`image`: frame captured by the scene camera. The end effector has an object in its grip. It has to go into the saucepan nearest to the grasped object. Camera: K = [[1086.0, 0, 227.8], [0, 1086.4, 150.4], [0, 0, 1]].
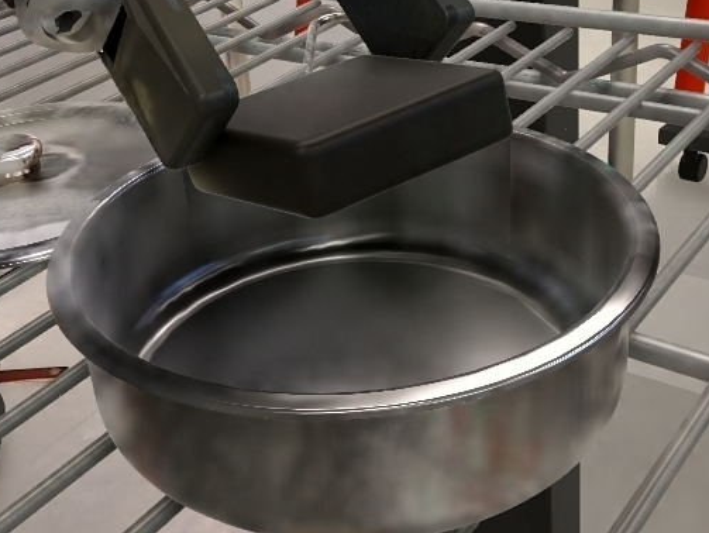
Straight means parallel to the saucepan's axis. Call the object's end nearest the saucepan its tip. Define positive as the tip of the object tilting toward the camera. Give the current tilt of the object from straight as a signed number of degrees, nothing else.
6

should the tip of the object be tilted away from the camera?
yes

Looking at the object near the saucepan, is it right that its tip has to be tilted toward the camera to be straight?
No

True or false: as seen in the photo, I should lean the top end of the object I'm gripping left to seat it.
False

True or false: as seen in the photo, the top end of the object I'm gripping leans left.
True

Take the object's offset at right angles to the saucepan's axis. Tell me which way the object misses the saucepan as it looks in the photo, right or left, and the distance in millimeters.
Right, 3 millimeters

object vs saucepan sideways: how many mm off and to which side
3 mm, right

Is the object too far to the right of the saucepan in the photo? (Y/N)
Y

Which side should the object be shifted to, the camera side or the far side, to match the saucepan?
The camera side, 13 mm.

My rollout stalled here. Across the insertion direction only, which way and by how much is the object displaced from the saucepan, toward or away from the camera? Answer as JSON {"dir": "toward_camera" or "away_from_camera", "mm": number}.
{"dir": "away_from_camera", "mm": 13}
